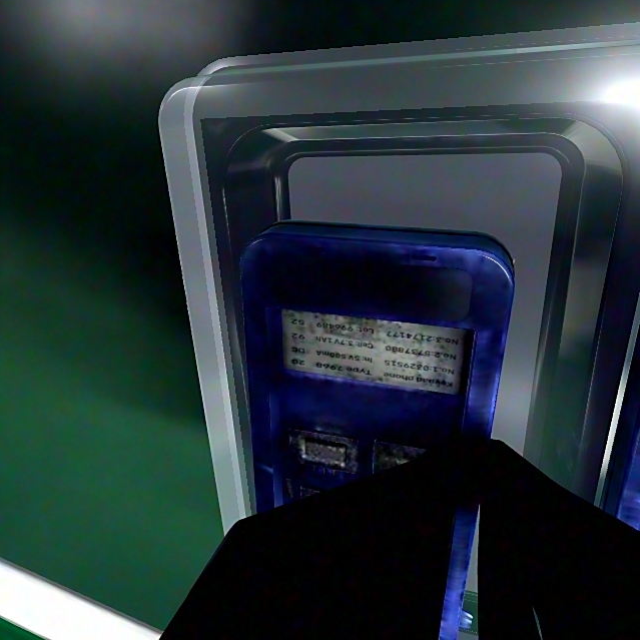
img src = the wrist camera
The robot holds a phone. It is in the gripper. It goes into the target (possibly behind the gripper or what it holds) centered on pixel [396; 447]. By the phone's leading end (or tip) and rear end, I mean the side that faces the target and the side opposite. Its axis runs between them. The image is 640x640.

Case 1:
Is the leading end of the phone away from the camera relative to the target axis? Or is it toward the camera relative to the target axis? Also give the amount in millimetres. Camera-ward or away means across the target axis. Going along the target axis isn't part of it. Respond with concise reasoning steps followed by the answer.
Leading end at (374, 468), target at (396, 447)
Gap along the axis ≈ 3.3 mm
Pushed straight in, it lands at (376, 460)
Its miss has a component of 18.2 px away from the camera
Scale that way ≈ 3.0 px/mm
Offset = 18.2 / 3.0 = 6.1 mm
=> away, 6.1 mm

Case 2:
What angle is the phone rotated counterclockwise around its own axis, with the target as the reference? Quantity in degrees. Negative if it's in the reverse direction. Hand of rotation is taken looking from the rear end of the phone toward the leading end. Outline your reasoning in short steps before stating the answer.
Across its leading end, its midline runs from (272, 449) to (488, 490)
Matched to the target, that would run from (272, 453) to (488, 485)
So it's rolled about 3° clockwise
=> -3

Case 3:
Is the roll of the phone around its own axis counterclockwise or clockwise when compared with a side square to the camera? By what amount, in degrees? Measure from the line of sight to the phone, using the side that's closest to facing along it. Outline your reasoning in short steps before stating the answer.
Across its leading end, its midline runs from (272, 449) to (488, 490)
Square to the camera, that would run from (272, 434) to (484, 504)
So it's rolled about 10° counterclockwise
=> counterclockwise, 10°

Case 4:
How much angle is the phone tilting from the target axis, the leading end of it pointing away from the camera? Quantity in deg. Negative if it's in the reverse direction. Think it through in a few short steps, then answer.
If it were straight, the phone would be seen about 41° from end-on
It's seen about 41° from end-on
Its rear end leans 41 - 41 = 0°
=> 0

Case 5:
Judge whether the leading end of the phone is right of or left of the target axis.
left

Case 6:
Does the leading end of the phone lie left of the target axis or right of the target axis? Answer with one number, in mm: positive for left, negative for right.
4.0

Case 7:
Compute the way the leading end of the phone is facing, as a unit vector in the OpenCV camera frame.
[0.28, -0.38, 0.88]

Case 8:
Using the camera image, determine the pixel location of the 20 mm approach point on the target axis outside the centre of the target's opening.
(381, 501)
